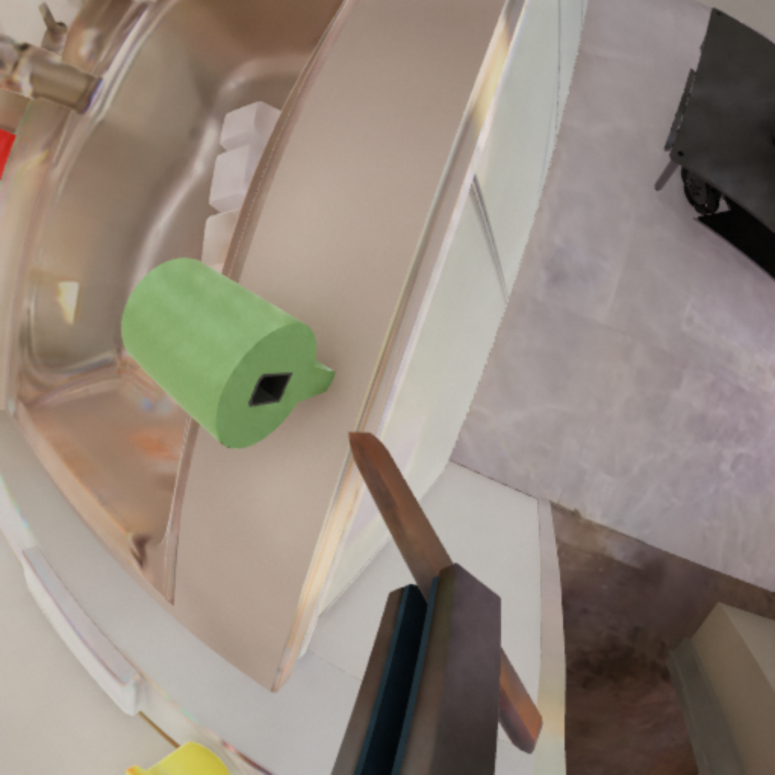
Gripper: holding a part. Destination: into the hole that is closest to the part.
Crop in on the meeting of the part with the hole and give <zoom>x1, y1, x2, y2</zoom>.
<zoom>150, 270, 510, 630</zoom>
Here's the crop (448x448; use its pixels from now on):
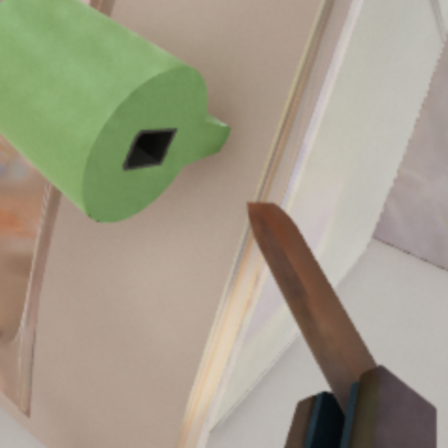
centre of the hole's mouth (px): (150, 148)
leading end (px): (259, 202)
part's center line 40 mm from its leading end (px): (340, 353)
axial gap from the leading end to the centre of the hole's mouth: 38.2 mm
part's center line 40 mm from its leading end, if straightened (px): (403, 295)
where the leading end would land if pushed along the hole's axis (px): (145, 123)

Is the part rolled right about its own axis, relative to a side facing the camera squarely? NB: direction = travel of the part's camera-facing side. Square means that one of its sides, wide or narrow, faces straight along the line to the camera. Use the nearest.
no

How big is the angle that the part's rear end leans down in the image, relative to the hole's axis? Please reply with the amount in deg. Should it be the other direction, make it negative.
+27

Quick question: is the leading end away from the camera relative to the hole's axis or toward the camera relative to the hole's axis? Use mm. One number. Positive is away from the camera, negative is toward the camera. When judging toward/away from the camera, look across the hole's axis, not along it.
-10.1

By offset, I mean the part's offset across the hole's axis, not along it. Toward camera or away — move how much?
10.1 mm away from the camera.

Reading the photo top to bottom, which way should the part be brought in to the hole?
Toward the bottom

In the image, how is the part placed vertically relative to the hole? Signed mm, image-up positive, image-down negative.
+4.9 mm

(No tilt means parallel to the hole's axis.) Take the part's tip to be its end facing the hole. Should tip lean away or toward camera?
toward
